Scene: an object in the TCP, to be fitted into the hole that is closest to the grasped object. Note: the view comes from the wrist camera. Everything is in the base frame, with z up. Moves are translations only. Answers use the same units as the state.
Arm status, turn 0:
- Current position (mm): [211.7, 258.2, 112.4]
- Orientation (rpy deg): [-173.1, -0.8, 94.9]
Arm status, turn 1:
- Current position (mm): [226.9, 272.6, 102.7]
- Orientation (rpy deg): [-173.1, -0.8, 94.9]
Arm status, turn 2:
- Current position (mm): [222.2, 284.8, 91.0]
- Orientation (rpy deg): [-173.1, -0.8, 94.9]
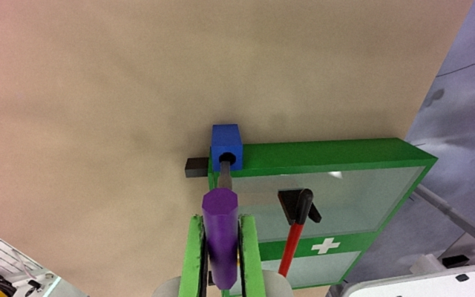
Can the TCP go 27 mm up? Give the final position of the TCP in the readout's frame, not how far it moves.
[222.2, 284.8, 118.0]
